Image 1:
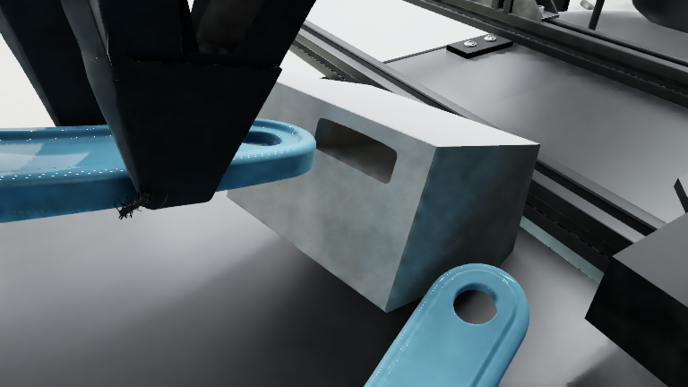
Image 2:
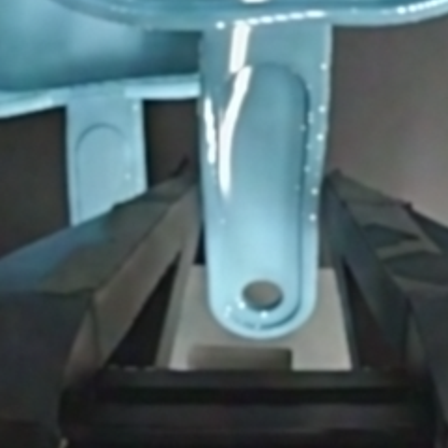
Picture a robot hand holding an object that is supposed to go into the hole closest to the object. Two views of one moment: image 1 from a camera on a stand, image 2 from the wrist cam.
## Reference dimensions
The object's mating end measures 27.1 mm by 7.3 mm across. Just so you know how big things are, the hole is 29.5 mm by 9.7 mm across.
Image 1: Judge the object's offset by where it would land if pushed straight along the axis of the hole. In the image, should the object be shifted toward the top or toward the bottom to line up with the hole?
Toward the bottom
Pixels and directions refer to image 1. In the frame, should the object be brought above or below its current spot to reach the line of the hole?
Below
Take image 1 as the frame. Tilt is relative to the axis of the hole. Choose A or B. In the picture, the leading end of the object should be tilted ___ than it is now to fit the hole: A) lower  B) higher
A
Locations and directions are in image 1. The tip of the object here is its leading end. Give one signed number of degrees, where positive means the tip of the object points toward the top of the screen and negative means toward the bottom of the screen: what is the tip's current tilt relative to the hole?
4
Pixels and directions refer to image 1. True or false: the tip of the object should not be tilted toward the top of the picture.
True
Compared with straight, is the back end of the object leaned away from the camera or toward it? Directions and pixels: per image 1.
Away from the camera
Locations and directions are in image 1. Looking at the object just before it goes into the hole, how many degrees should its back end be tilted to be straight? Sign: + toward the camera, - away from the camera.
+2°
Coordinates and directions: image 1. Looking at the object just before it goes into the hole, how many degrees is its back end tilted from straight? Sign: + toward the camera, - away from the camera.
-2°
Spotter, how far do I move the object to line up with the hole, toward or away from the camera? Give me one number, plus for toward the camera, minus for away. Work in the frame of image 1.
+5.1 mm
